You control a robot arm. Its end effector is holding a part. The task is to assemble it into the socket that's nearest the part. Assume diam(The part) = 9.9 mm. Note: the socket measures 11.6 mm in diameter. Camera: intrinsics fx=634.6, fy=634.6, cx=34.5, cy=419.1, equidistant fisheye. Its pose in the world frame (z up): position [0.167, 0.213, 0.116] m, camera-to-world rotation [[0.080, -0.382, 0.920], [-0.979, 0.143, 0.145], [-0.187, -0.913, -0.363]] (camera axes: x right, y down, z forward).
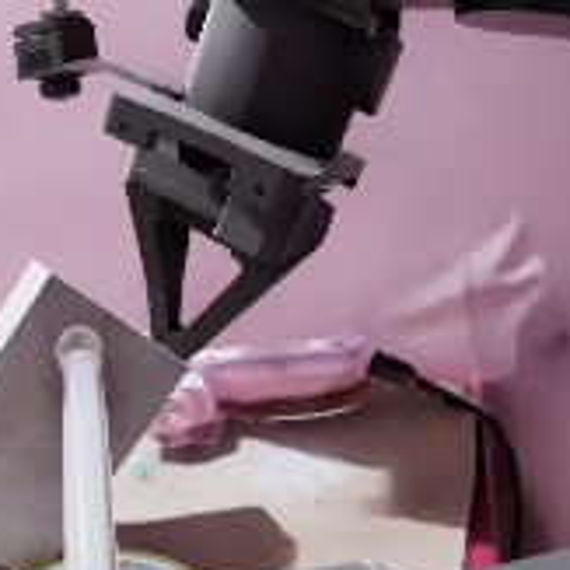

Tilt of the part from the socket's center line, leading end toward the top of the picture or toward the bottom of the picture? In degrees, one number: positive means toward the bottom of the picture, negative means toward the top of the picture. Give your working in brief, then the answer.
Leading end at (81, 364)
50 mm back along its center line: (89, 526)
If it were straight, that would be at (141, 435)
The difference has a component of 100.1 px toward the bottom of the picture
At about 4.71 px/mm, that's 100.1 / 4.71 = 21.3 mm
Its back end leans asin(21.3 / 50) = 25° that way, so its leading end points toward the top of the picture
Final answer: -25

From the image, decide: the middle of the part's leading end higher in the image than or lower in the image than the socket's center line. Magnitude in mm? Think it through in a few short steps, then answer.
Leading end at (81, 364), socket at (78, 347)
Gap along the axis ≈ 2.7 mm
Pushed straight in, it lands at (79, 361)
Its miss has a component of 14.5 px toward the bottom of the picture
Scale that way ≈ 3.75 px/mm
Offset = 14.5 / 3.75 = 3.9 mm
Final answer: lower, 3.9 mm

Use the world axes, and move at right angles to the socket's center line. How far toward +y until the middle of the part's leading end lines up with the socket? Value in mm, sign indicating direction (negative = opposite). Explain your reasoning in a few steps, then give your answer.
Move to the right ≈ -0.3 mm, along [0.23, -0.96, -0.19]
Move toward the bottom of the picture ≈ -3.9 mm, along [-0.04, 0.18, -0.98]
y: -0.3 × -0.96 + -3.9 × 0.18 = -0.4 mm
Final answer: -0.4

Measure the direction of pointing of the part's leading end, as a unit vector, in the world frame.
[0.92, -0.02, 0.39]

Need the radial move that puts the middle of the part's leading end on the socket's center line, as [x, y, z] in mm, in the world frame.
[0.1, -0.4, 3.8]

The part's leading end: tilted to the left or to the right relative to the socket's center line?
right

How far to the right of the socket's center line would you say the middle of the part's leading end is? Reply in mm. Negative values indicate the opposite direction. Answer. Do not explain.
0.3

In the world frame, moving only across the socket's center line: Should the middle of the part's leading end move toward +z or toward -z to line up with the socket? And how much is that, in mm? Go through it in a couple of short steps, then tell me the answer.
Move to the right ≈ -0.3 mm, along [0.23, -0.96, -0.19]
Move toward the bottom of the picture ≈ -3.9 mm, along [-0.04, 0.18, -0.98]
z: -0.3 × -0.19 + -3.9 × -0.98 = 3.9 mm
Final answer: +z, 3.9 mm
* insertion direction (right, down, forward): [-0.15, -0.34, 0.93]
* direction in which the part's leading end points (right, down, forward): [0.02, -0.71, 0.70]
